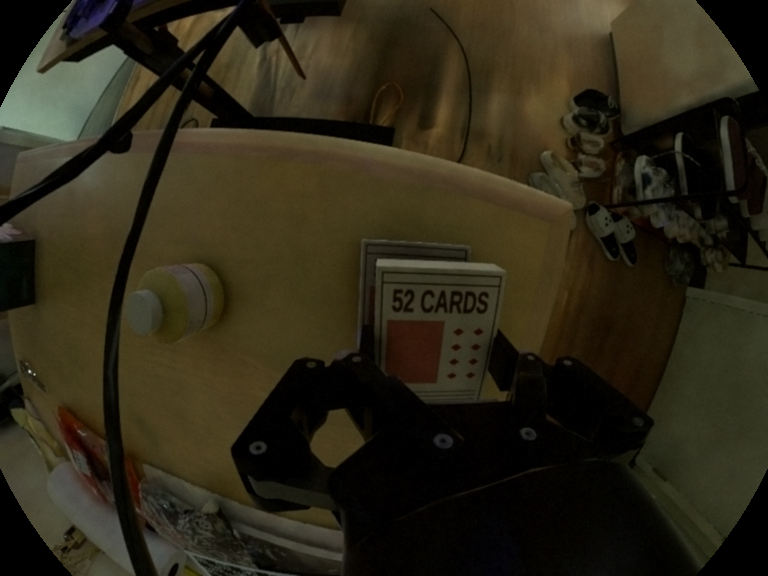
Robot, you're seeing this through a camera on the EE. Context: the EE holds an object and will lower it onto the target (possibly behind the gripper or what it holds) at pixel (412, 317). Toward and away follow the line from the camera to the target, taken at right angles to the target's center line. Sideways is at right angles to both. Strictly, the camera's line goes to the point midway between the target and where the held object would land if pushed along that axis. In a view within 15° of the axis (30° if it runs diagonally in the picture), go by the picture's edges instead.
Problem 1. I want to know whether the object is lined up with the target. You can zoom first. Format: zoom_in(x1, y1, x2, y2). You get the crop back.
zoom_in(320, 190, 620, 490)
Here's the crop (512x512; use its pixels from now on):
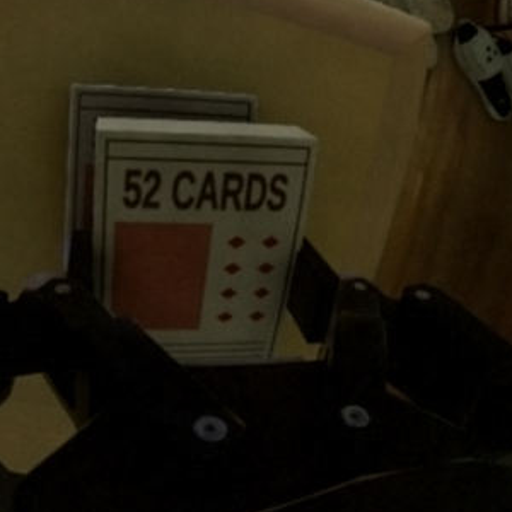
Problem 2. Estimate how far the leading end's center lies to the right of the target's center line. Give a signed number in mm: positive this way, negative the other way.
6
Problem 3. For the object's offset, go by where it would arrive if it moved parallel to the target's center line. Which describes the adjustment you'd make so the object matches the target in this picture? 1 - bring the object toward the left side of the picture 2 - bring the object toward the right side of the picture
1
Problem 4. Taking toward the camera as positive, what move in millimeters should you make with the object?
13 mm
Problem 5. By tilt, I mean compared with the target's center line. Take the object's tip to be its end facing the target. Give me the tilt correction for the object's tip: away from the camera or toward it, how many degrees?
Away from the camera, 8°
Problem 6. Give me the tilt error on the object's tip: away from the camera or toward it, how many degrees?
Toward the camera, 8°
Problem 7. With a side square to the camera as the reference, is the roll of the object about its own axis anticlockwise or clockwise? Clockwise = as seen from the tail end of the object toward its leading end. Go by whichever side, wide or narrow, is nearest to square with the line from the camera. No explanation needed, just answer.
Clockwise
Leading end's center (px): (189, 251)
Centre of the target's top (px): (158, 218)
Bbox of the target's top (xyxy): [61, 83, 259, 335]
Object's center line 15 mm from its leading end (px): (196, 272)
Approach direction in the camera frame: [0.01, -0.14, 0.99]
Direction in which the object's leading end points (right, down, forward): [-0.01, -0.29, 0.96]
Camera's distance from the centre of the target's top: 17.6 cm
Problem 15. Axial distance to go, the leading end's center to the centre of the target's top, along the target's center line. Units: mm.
Can't tell exactly when looking along the axis: probably 1 to 19 mm. A look from the side would help.
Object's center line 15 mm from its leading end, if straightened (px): (196, 265)
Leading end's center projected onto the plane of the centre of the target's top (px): (185, 244)
